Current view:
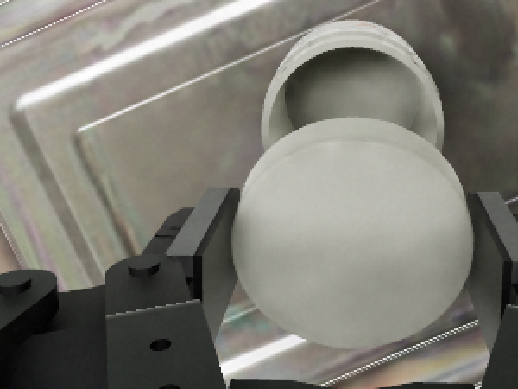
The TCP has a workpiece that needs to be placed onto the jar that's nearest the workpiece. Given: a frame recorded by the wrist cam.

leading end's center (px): (353, 221)
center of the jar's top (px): (353, 130)
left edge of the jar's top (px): (260, 133)
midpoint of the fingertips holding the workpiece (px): (353, 236)
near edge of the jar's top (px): (350, 38)
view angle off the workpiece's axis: 33 degrees
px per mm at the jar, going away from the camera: 3.9
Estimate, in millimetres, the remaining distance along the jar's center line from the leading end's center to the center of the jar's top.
Unclear from nearly end-on: about 7 to 25 mm. A side view would settle it.
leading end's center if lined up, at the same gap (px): (353, 145)
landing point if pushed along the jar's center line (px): (352, 200)
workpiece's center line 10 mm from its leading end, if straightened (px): (353, 238)
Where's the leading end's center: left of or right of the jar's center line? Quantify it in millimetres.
1 mm left
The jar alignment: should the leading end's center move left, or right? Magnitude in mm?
1 mm right
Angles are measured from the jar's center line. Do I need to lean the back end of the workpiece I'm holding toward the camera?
Yes.
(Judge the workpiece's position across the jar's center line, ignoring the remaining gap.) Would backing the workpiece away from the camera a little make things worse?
Yes
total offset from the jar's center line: 18 mm
